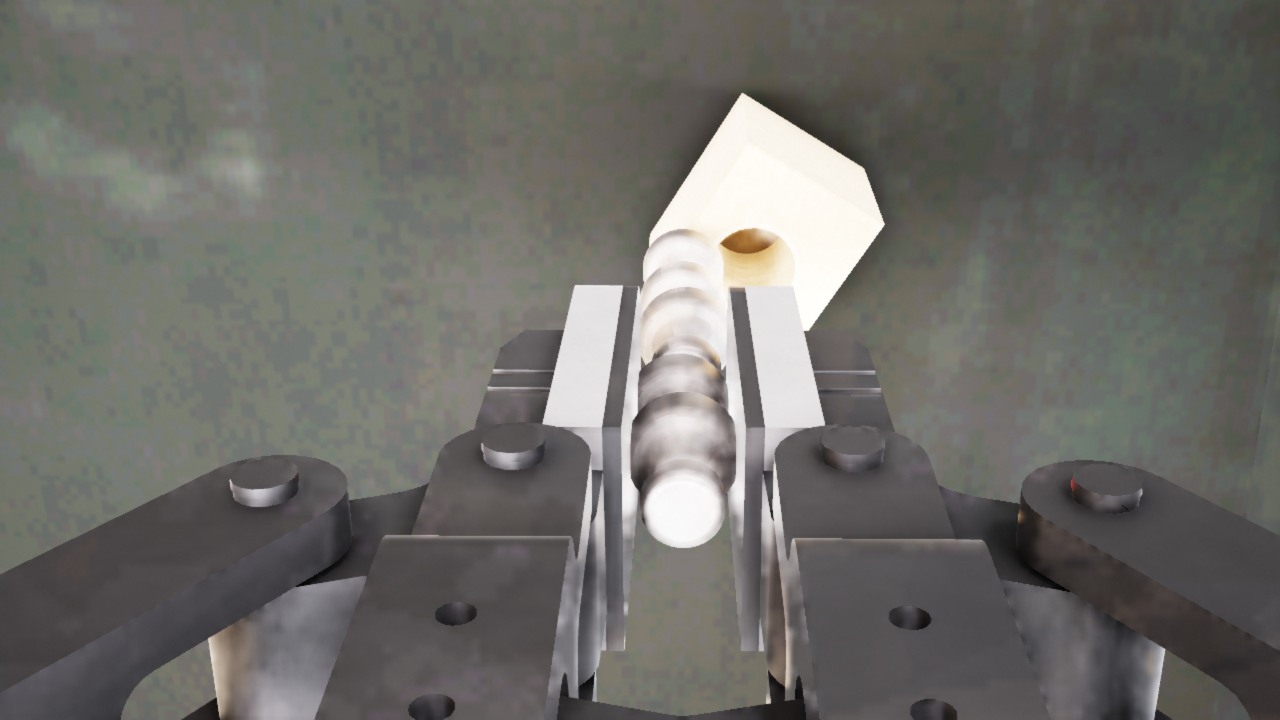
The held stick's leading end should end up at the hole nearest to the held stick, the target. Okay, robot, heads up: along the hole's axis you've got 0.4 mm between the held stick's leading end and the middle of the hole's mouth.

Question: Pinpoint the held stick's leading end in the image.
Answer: (683, 266)

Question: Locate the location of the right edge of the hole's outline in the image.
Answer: (795, 267)

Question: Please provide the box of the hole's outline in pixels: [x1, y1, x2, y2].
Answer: [709, 228, 795, 308]

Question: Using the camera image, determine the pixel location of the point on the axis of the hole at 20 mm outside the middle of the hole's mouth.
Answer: (758, 324)

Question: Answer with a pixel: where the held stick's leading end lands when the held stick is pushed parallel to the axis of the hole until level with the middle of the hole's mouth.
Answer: (683, 265)

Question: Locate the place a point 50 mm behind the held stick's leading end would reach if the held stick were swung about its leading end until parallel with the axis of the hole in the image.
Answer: (679, 427)

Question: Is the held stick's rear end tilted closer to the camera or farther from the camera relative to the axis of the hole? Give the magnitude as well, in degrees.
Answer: closer, 4.1°

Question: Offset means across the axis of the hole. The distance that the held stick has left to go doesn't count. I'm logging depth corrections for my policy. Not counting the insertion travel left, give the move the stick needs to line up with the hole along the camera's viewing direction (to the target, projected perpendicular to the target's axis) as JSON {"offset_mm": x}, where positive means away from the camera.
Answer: {"offset_mm": 0.9}

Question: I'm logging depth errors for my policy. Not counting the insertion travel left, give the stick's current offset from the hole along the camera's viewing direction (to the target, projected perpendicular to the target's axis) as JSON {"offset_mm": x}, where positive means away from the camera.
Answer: {"offset_mm": -0.9}

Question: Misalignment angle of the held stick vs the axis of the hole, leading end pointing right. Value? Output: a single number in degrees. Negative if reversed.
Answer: -0.5

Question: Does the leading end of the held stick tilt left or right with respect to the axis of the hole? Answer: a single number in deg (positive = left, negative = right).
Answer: 0.5

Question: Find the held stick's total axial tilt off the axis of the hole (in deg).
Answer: 4.2°
